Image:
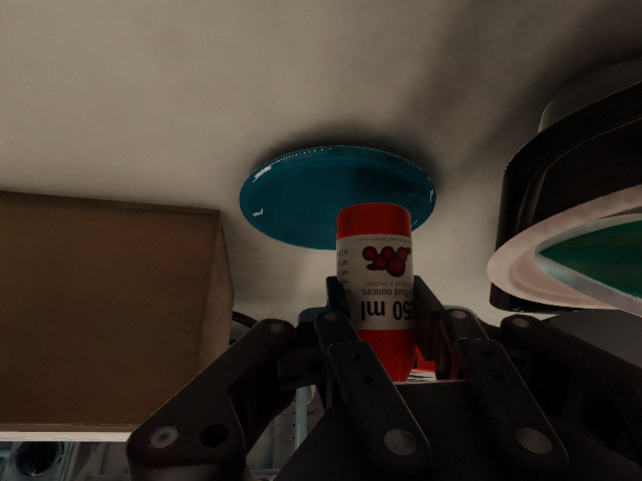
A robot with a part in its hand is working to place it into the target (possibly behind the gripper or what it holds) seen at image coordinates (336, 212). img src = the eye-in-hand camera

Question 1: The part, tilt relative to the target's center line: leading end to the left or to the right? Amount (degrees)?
right, 0.9 degrees

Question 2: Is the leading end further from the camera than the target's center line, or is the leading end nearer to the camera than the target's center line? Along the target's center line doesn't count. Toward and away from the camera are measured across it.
nearer

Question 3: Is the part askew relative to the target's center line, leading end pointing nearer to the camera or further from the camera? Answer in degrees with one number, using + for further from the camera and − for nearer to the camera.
-15.4

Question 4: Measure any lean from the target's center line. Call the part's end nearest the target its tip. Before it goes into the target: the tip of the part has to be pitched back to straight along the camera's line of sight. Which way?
Away from the lens

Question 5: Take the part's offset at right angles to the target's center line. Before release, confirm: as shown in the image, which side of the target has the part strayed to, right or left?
Right

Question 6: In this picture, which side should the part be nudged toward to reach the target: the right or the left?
It should be nudged toward the left.
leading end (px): (372, 210)
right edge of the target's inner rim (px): (424, 208)
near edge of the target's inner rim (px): (330, 157)
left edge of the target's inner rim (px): (252, 215)
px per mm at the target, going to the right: 2.0
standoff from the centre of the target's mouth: 8 mm
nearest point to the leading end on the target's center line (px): (336, 226)
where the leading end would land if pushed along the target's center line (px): (371, 195)
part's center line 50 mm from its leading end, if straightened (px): (379, 317)
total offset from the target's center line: 23 mm
